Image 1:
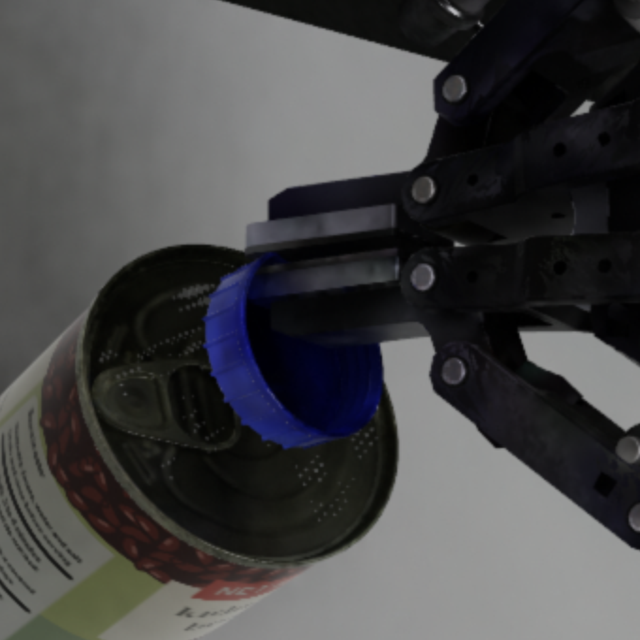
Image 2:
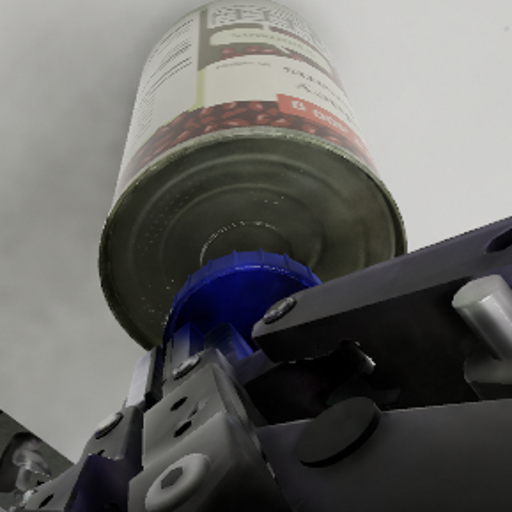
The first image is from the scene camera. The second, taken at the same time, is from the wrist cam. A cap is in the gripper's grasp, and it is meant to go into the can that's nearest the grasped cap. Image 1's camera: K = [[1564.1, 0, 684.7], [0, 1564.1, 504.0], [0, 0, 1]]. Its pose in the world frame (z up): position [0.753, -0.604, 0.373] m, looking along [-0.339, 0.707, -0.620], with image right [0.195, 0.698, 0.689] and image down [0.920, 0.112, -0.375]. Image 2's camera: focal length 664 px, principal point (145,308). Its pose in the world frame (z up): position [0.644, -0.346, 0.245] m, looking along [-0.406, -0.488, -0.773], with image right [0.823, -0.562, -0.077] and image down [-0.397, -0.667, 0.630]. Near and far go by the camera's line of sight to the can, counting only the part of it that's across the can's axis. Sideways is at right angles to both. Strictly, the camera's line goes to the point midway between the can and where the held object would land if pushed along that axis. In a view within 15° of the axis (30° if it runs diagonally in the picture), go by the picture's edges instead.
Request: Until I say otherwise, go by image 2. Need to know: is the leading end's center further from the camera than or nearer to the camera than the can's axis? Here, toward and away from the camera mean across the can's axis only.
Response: Further
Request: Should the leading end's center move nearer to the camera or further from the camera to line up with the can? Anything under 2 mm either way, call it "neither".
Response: Nearer
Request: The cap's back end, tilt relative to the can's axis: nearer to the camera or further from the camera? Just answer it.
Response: Nearer
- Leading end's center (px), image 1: (274,358)
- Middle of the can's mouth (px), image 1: (252,400)
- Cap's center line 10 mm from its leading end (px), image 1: (310,344)
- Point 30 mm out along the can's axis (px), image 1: (329,338)
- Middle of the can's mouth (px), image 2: (248,274)
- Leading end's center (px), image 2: (251,326)
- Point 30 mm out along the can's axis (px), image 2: (254,358)
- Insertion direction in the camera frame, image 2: [0.08, -0.63, 0.77]
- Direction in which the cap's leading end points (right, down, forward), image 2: [0.11, -0.42, 0.90]
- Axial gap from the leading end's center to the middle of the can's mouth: 15.3 mm
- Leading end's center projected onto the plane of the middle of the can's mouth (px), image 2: (248,287)
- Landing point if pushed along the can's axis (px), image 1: (236,390)
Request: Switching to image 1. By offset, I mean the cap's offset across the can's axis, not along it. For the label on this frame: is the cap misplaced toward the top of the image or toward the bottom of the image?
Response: Top
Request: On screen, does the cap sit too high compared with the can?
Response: Yes
